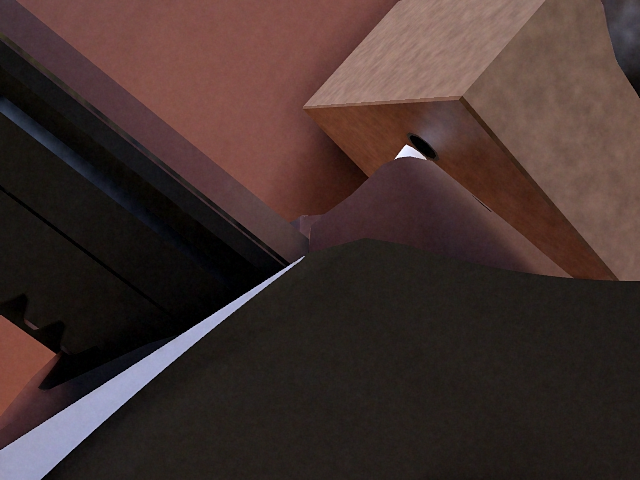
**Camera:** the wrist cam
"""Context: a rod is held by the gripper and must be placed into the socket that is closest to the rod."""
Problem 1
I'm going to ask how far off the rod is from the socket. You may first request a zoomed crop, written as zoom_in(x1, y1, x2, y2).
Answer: zoom_in(380, 110, 480, 210)
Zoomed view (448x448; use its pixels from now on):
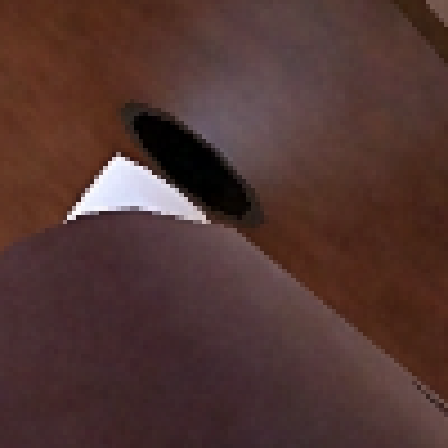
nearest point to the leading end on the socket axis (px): (176, 184)
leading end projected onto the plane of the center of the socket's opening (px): (179, 178)

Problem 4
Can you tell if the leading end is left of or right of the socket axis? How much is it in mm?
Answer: 0 mm
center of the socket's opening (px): (192, 166)

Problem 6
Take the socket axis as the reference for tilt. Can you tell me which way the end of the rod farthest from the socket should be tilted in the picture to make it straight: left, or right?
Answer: Left
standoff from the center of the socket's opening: 1 mm
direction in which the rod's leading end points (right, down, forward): [0.61, -0.79, 0.02]

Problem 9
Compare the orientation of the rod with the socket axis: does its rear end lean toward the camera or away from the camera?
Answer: away

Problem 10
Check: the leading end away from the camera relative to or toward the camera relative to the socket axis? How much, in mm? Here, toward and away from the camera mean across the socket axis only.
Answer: away, 2 mm
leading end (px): (163, 196)
